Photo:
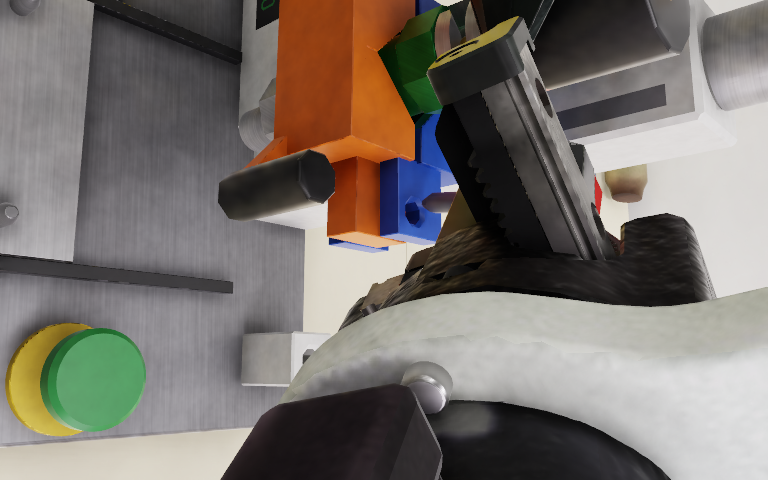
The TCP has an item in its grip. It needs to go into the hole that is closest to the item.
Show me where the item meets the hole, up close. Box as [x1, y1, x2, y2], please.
[390, 160, 490, 260]
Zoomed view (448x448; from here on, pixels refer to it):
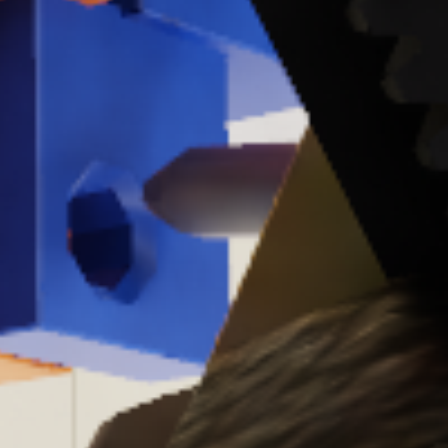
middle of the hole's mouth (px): (112, 233)
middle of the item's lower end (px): (154, 194)
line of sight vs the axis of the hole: 52°
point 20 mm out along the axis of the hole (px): (348, 188)
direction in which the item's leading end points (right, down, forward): [-0.56, -0.03, 0.83]
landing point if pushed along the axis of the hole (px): (128, 199)

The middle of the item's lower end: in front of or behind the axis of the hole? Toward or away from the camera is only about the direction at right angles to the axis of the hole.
behind

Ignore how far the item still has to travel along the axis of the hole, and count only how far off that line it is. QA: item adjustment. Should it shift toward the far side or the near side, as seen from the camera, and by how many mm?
Near side, 2.6 mm

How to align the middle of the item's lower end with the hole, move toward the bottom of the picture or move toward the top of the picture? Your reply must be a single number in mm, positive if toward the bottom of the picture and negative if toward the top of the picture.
2.2

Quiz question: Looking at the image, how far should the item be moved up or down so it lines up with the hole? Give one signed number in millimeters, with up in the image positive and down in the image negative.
-2.2 mm

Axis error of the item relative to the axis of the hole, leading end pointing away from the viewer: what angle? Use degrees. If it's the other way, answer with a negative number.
16
